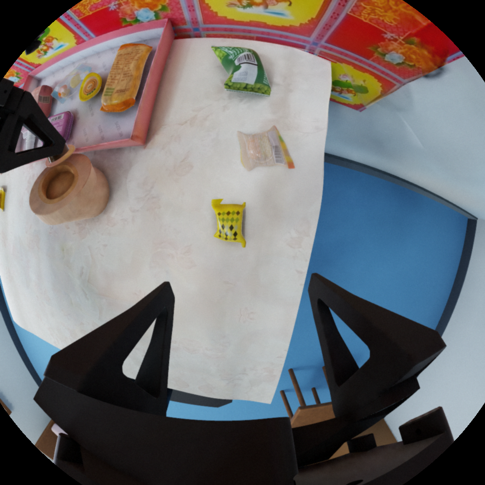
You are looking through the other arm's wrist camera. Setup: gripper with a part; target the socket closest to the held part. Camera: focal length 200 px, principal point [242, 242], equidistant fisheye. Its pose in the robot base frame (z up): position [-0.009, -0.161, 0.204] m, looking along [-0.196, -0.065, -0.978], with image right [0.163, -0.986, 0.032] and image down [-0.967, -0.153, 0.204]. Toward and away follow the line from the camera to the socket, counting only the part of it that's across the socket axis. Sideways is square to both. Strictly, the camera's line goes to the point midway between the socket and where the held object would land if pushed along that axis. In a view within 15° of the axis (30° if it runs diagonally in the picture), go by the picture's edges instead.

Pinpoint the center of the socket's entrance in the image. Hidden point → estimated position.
[57, 180]

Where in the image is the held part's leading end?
[60, 155]

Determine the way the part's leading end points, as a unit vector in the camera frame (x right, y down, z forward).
[-0.08, 0.57, 0.82]

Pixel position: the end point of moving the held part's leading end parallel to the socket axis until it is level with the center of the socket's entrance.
[64, 161]

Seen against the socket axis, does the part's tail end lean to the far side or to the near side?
far side

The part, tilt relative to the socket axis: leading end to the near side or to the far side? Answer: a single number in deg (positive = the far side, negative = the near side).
-12.7

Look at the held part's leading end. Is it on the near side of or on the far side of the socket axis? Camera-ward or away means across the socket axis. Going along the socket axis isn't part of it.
far side

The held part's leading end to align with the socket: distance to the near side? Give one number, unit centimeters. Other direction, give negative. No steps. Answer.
+2.4

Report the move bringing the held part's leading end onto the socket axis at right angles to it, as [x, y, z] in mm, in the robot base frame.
[-22.0, -11.7, 15.5]

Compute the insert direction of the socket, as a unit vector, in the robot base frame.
[-0.61, 0.10, -0.79]

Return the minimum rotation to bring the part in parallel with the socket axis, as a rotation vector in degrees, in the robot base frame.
[7, -9, -7]

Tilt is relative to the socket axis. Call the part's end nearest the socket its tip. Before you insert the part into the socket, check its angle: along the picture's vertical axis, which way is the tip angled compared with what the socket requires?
Down

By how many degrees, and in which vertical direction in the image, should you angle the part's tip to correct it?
2.5° up
